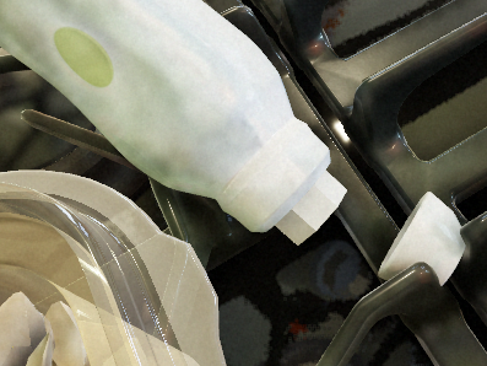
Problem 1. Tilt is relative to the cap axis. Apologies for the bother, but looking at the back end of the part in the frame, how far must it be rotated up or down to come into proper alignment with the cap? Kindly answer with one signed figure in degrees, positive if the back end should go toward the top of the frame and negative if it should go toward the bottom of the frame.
-11°

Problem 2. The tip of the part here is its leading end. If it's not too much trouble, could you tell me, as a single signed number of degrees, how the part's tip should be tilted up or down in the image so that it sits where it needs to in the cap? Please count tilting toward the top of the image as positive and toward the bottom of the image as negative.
+11°

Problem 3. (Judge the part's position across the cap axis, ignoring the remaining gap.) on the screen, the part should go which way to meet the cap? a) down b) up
b

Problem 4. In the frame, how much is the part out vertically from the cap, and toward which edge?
9.7 mm, toward the bottom edge

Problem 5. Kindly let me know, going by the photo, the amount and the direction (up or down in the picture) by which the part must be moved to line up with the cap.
Up, 9.7 mm

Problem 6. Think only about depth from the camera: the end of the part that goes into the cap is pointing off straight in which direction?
Away from the camera

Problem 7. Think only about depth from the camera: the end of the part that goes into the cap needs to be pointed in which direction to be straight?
Toward the camera

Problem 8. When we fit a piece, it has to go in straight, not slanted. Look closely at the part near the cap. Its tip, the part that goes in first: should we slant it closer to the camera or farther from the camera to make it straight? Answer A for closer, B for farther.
A
